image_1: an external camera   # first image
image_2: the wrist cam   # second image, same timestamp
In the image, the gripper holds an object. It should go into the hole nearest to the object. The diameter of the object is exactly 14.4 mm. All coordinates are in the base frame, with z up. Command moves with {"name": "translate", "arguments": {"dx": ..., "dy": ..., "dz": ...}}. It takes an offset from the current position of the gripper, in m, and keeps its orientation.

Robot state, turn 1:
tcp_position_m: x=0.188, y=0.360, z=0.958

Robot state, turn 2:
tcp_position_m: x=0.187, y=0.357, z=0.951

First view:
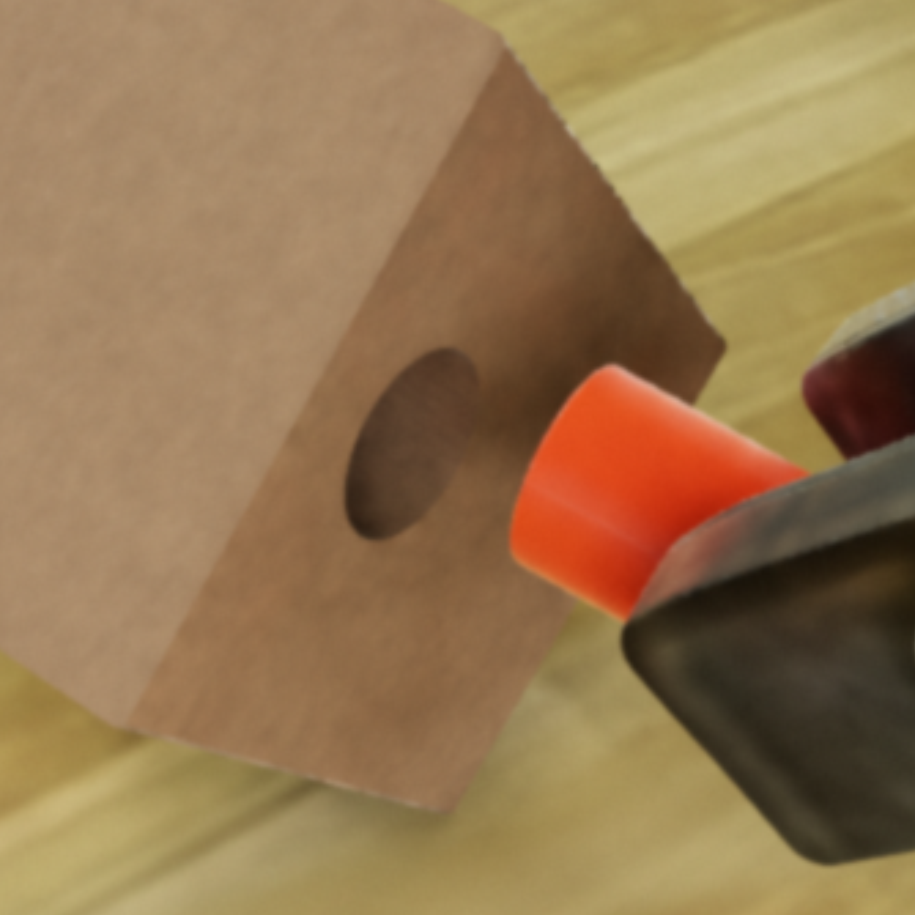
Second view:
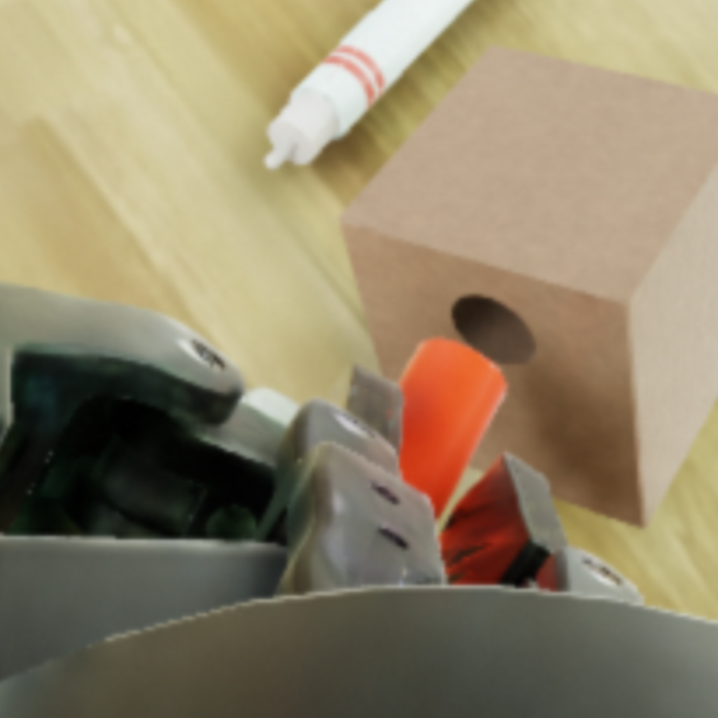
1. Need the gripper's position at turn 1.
x=0.188, y=0.360, z=0.958
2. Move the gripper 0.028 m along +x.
{"name": "translate", "arguments": {"dx": 0.028, "dy": 0.000, "dz": 0.000}}
